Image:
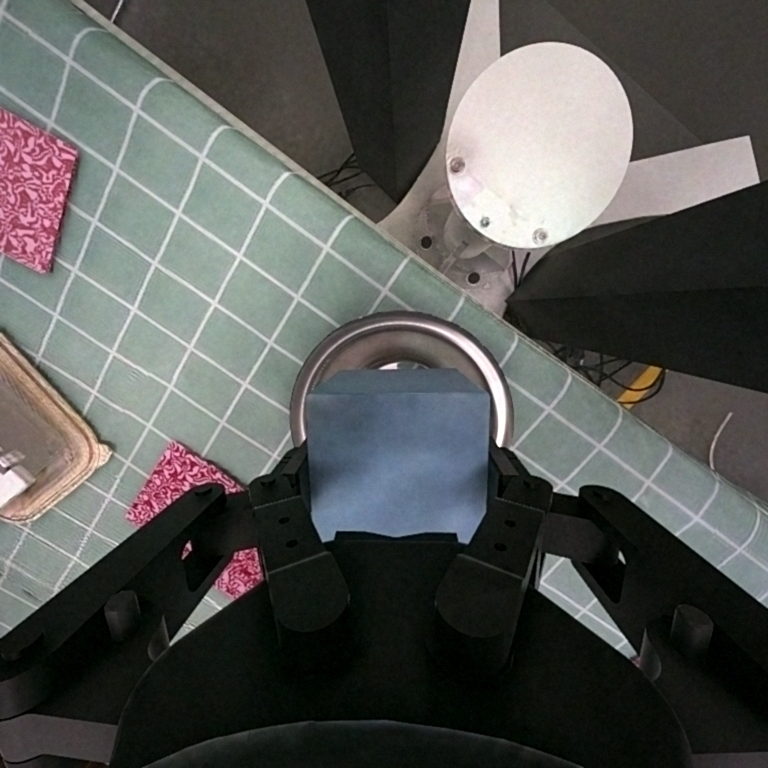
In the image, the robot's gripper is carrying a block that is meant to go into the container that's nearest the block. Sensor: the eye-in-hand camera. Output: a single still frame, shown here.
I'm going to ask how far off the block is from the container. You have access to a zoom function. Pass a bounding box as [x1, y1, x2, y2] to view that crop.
[220, 120, 670, 570]
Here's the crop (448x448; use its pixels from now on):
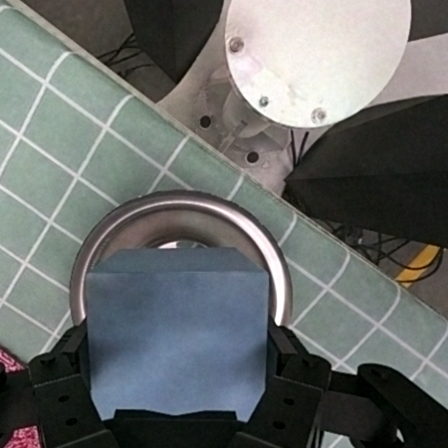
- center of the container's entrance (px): (179, 304)
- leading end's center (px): (177, 307)
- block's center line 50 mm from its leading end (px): (177, 343)
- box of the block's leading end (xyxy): [117, 246, 238, 363]
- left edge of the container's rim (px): (71, 299)
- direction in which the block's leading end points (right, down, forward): [0.05, -0.18, 0.98]
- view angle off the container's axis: 20°
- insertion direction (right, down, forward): [0.06, -0.23, 0.97]
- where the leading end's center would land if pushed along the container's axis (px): (178, 304)
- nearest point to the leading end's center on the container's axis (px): (178, 307)

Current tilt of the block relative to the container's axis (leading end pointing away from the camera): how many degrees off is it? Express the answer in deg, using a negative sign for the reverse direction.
3

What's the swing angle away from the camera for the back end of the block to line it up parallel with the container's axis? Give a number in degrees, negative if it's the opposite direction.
3
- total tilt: 3°
